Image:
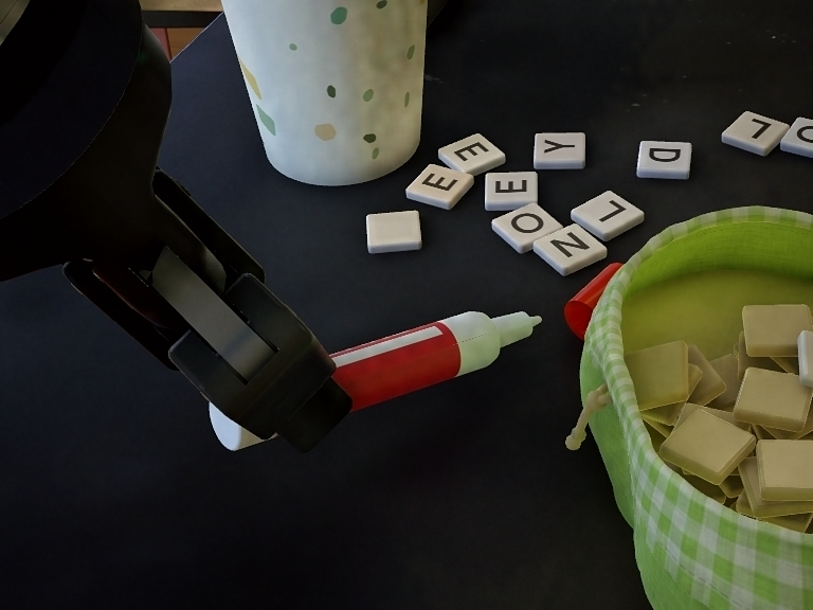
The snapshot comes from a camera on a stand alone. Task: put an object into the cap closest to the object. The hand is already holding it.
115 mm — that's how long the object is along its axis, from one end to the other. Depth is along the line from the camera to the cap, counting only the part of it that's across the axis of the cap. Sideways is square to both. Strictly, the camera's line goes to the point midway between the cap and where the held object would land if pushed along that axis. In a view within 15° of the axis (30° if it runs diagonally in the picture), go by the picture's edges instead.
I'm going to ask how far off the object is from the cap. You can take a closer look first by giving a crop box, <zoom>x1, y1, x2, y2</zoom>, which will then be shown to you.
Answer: <zoom>450, 250, 640, 440</zoom>
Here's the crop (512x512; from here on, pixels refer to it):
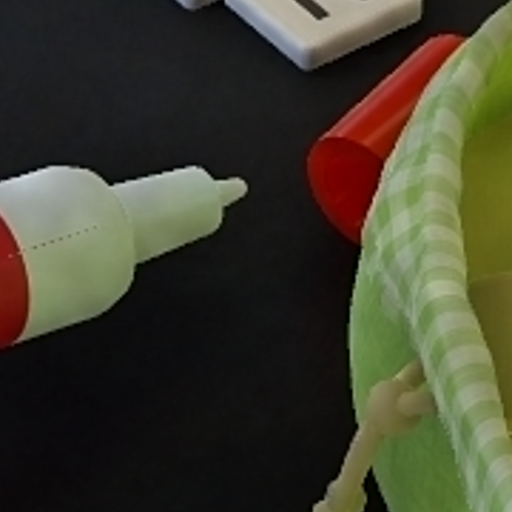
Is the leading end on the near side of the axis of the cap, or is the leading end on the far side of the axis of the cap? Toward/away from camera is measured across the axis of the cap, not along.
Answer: far side
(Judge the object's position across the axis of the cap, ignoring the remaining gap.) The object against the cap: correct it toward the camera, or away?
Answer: toward the camera
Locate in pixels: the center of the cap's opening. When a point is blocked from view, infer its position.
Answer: (359, 195)
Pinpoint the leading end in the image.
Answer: (242, 186)
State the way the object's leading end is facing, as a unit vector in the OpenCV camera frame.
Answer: [0.82, -0.24, 0.52]
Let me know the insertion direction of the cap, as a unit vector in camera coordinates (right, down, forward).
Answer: [0.69, -0.50, 0.52]
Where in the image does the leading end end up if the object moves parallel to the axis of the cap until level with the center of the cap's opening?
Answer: (295, 144)
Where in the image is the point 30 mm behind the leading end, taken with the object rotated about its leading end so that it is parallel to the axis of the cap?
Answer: (72, 319)
